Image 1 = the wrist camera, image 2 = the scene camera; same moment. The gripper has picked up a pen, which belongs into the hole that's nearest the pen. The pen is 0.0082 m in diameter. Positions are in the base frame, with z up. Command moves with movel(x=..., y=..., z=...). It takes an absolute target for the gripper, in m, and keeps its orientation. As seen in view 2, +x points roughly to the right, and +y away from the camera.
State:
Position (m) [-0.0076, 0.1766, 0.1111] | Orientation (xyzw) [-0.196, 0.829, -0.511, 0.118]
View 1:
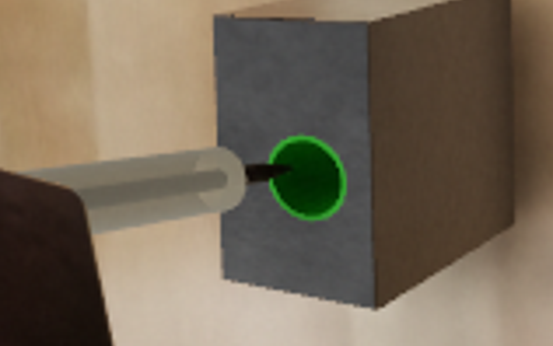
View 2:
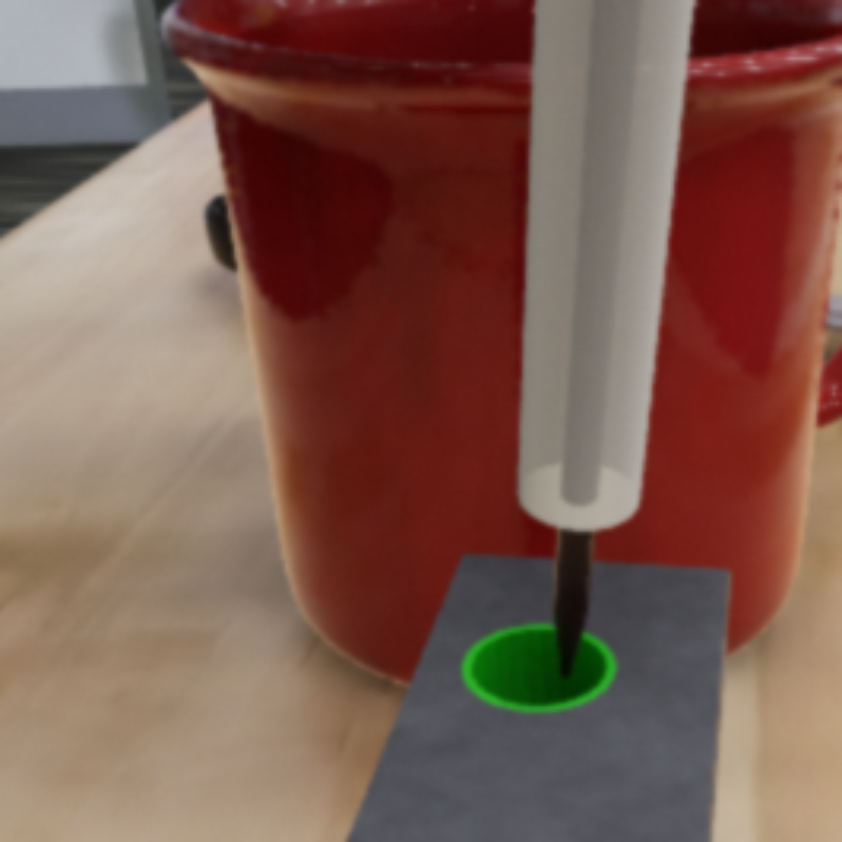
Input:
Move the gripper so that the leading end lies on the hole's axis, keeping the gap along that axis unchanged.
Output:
movel(x=-0.0096, y=0.1781, z=0.1111)
